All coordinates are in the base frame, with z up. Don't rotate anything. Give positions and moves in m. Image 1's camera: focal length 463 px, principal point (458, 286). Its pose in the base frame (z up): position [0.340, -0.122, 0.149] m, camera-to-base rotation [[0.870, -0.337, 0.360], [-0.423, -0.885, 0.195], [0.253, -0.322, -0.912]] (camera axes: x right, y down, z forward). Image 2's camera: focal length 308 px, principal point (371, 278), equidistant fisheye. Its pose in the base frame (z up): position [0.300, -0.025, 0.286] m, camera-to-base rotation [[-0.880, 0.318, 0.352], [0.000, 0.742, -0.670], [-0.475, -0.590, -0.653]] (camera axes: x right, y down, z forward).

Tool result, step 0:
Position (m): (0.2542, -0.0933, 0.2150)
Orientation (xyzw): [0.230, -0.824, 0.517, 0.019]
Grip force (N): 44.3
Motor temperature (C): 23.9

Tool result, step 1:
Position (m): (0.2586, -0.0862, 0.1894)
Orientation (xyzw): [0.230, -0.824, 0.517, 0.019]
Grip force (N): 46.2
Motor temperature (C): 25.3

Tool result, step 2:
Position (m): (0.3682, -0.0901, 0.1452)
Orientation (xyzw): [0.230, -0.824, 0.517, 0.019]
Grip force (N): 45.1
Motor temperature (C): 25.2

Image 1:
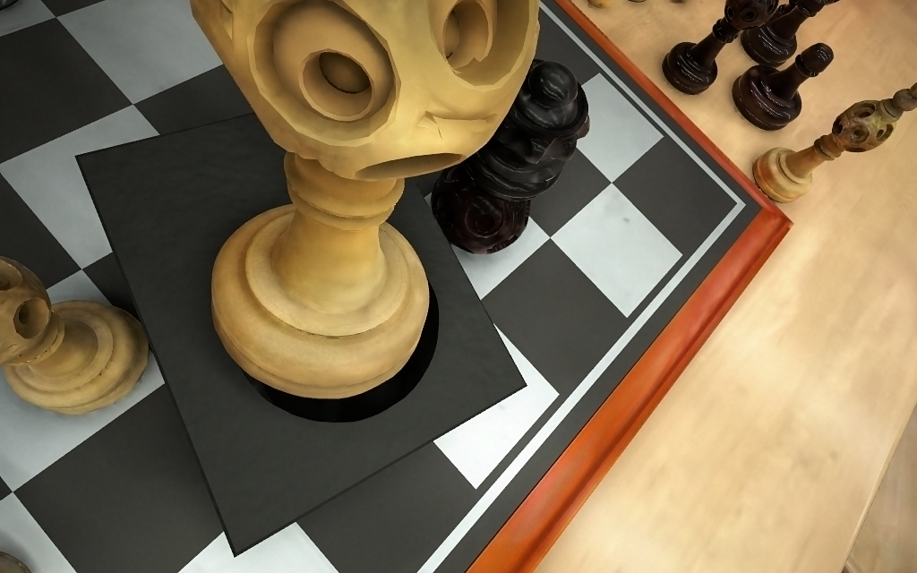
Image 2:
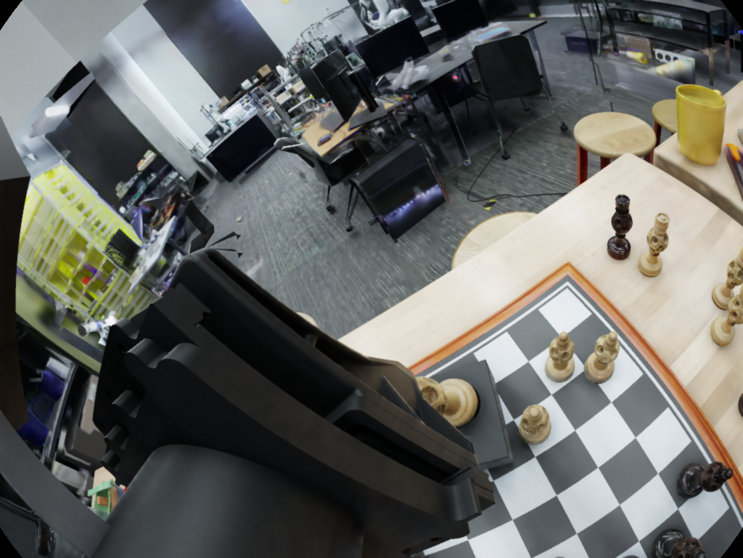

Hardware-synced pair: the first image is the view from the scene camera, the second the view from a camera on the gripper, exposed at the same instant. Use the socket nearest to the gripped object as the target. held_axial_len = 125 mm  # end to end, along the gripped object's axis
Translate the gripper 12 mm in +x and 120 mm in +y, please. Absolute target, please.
(0.3802, 0.0299, 0.1452)
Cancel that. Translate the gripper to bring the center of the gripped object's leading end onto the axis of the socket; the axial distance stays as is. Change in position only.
(0.0027, -0.0011, 0.0000)
